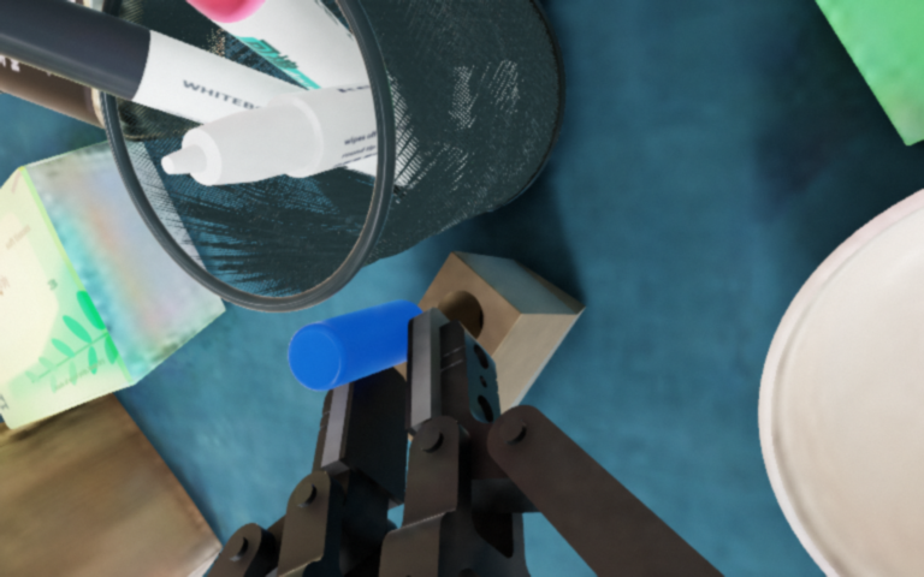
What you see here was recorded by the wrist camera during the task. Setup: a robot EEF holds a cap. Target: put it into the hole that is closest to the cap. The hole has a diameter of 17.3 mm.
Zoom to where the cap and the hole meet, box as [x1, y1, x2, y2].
[200, 150, 540, 490]
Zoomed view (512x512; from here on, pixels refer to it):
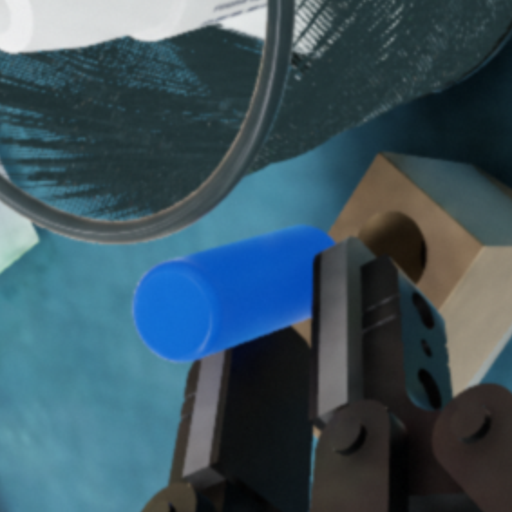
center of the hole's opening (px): (389, 254)
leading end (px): (303, 270)
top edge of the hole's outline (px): (389, 210)
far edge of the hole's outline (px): (354, 254)
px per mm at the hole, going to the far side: 4.2
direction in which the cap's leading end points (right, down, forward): [0.35, -0.08, 0.93]

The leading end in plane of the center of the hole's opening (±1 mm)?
no
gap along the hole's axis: 26 mm
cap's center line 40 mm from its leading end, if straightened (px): (129, 274)
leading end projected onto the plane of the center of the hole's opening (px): (387, 269)

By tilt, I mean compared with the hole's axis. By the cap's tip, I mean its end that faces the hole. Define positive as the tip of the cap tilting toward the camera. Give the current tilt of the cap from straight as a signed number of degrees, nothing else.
-13

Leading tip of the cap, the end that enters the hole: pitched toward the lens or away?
Away

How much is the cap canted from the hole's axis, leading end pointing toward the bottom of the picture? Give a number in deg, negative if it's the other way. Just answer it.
-7

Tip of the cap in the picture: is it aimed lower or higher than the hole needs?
higher

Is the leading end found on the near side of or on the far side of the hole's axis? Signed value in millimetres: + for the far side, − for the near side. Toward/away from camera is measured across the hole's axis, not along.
1

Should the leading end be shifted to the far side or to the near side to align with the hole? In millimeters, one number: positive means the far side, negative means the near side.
-1
